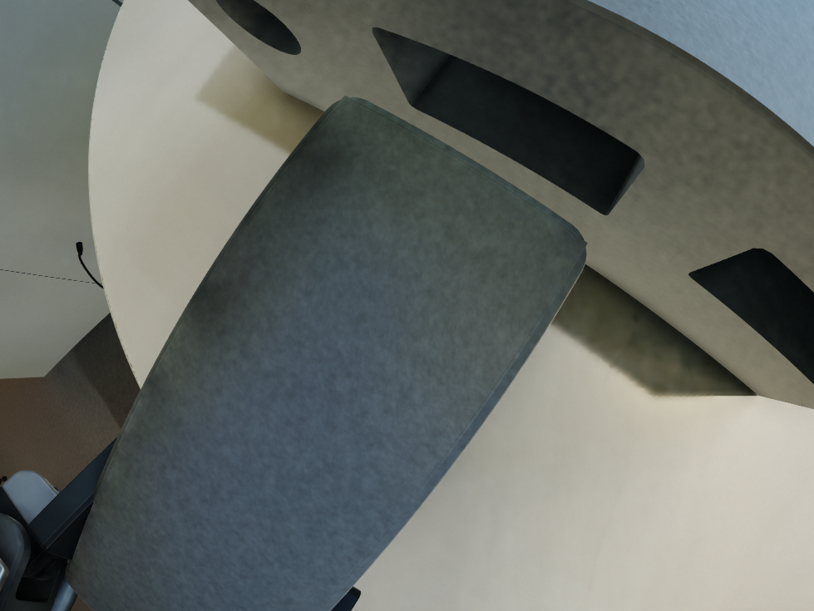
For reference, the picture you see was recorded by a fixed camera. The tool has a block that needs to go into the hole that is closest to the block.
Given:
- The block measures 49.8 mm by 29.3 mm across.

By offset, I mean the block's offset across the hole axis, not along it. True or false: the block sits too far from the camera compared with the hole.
True
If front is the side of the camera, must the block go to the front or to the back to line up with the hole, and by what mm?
To the front, 6 mm.
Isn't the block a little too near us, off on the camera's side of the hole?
No
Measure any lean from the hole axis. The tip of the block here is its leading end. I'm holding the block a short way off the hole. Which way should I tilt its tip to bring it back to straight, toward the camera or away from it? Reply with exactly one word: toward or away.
toward
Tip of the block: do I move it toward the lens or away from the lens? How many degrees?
Toward the lens, 7°
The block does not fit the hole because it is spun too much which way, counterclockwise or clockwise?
clockwise
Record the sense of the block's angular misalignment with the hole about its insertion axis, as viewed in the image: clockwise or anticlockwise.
clockwise
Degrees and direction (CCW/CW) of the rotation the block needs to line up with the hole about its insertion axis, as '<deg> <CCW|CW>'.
9 CCW
